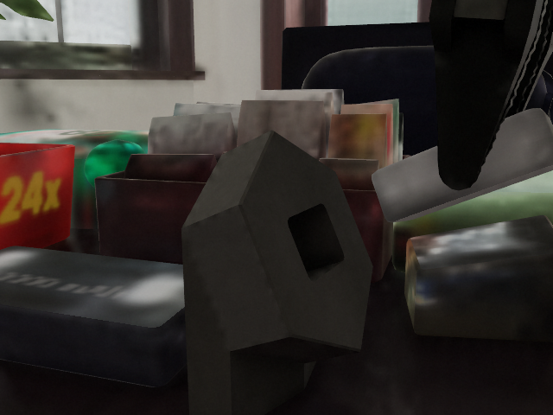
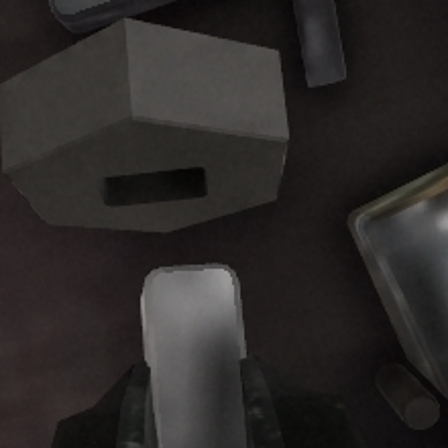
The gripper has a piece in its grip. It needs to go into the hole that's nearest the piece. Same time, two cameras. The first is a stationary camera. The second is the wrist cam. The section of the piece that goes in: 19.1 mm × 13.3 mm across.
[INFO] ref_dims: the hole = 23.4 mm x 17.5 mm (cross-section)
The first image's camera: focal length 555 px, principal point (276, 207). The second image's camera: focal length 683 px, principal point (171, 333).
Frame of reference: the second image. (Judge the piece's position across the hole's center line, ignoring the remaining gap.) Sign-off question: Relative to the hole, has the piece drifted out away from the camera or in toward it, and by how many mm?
In toward the camera, 4.1 mm
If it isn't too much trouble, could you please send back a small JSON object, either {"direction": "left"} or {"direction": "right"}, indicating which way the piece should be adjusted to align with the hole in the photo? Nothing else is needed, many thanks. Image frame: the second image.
{"direction": "left"}
